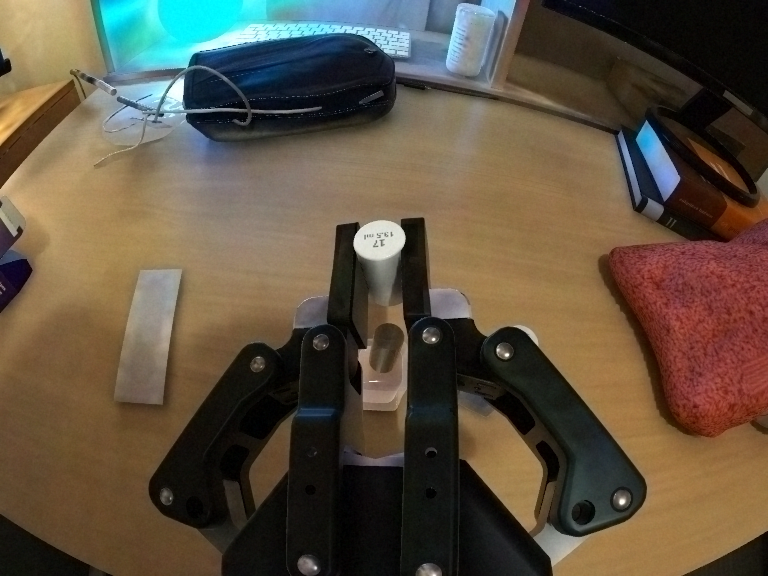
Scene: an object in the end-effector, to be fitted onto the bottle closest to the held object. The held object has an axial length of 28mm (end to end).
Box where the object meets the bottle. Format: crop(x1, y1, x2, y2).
crop(320, 200, 500, 380)
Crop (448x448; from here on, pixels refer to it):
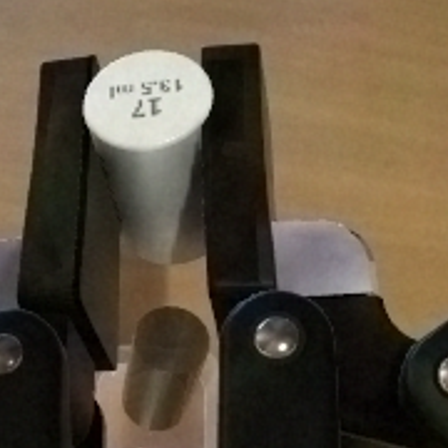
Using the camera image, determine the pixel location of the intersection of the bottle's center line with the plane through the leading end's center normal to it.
[195, 254]
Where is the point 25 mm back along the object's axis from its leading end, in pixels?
[149, 108]
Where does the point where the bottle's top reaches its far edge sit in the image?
[179, 306]
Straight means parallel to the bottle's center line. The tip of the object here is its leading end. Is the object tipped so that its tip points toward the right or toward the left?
Its tip points toward the right.
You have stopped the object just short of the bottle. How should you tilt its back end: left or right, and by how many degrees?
Right, 14°
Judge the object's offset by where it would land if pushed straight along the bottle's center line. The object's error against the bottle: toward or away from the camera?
Away
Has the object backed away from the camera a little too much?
Yes
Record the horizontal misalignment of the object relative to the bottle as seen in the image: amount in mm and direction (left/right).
4 mm left
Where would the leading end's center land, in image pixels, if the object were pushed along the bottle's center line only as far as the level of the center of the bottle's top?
[155, 304]
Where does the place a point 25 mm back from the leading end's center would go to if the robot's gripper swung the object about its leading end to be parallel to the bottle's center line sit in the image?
[199, 103]
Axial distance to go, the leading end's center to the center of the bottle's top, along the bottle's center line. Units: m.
0.027 m
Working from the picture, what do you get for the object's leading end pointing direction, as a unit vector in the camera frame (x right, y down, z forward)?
[0.14, 0.55, 0.82]
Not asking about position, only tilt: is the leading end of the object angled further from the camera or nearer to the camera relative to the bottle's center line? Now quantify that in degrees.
Further, 5°
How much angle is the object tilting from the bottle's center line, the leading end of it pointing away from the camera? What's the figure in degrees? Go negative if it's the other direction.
5
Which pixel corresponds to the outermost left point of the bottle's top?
[133, 330]
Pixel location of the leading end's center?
[174, 215]
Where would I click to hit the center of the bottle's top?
[172, 339]
